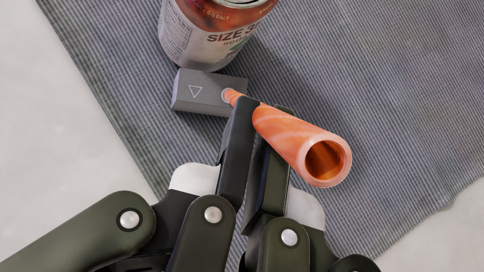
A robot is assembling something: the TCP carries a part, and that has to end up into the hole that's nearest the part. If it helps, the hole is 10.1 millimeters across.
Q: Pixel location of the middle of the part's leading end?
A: [230, 95]
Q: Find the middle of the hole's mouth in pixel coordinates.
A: [229, 95]
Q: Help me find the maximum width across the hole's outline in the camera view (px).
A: 14 px
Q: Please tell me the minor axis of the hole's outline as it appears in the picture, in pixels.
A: 14 px
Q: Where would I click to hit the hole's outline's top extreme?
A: [229, 88]
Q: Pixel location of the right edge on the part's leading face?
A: [236, 95]
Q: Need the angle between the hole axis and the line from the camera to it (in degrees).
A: 18°
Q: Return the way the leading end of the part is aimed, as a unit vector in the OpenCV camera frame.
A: [-0.09, -0.14, 0.99]
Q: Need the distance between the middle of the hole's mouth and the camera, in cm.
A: 28.9 cm
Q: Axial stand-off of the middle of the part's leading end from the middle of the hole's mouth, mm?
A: 2.0 mm
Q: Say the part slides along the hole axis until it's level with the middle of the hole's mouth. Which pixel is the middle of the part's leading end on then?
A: [229, 95]
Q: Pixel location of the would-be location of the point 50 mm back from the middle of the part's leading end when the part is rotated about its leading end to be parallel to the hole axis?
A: [249, 78]
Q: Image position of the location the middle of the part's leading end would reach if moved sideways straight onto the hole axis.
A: [229, 94]
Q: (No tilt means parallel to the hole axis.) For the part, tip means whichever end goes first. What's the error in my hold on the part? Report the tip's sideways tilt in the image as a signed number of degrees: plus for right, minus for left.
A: 9°
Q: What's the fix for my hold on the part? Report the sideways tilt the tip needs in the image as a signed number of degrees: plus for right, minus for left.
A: -9°
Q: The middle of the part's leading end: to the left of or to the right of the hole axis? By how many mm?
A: right, 0.1 mm
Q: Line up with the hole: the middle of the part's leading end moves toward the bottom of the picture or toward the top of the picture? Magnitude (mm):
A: up, 0.1 mm
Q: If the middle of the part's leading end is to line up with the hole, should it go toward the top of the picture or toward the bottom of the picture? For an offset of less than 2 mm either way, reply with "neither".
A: neither
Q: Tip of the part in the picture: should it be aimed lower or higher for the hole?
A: lower
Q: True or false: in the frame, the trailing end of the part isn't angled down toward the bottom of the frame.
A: False
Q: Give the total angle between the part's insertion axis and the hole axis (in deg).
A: 17°
